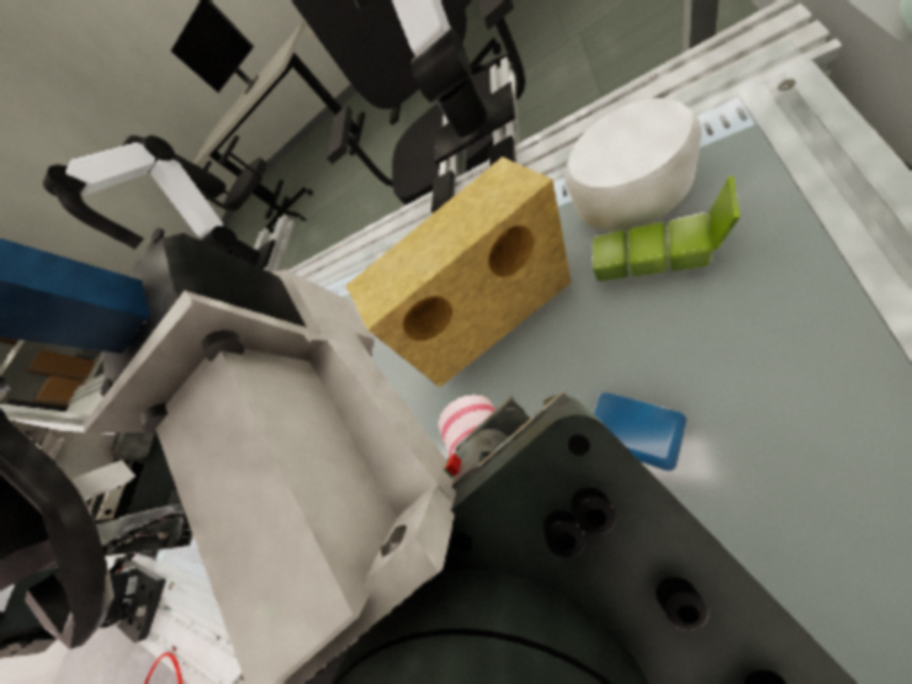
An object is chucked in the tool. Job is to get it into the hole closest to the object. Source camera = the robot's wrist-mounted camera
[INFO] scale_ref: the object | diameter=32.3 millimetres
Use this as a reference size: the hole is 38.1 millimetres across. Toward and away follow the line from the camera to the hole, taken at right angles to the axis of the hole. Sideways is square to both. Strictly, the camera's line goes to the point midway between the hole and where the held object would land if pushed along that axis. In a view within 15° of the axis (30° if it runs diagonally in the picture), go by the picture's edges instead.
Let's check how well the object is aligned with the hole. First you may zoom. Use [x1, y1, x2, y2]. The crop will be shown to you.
[340, 270, 530, 460]
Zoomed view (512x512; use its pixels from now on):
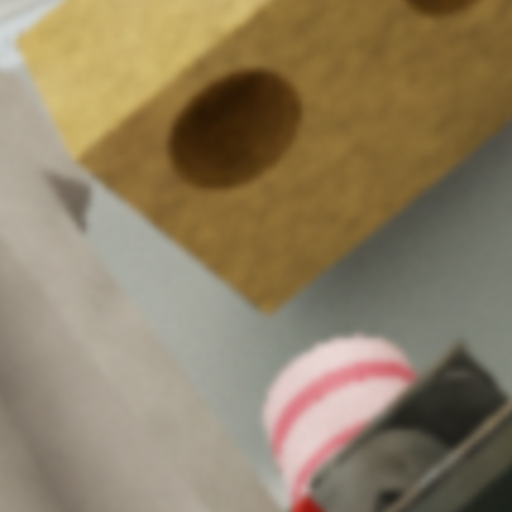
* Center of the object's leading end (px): (335, 391)
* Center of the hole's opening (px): (237, 132)
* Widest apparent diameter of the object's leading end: 151 px
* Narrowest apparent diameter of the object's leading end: 99 px
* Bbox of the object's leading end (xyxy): [263, 332, 404, 445]
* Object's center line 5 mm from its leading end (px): (344, 408)
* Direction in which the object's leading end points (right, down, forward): [-0.31, -0.52, 0.79]
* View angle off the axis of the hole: 45°
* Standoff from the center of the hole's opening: 75 mm
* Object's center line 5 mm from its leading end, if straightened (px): (347, 410)
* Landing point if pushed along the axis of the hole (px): (195, 170)

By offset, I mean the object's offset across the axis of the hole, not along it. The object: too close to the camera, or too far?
Too far

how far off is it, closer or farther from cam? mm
farther, 3 mm

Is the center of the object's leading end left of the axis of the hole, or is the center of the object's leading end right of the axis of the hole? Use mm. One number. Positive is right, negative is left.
-15

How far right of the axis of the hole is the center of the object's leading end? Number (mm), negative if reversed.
-15

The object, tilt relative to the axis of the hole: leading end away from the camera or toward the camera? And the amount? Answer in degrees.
14° away
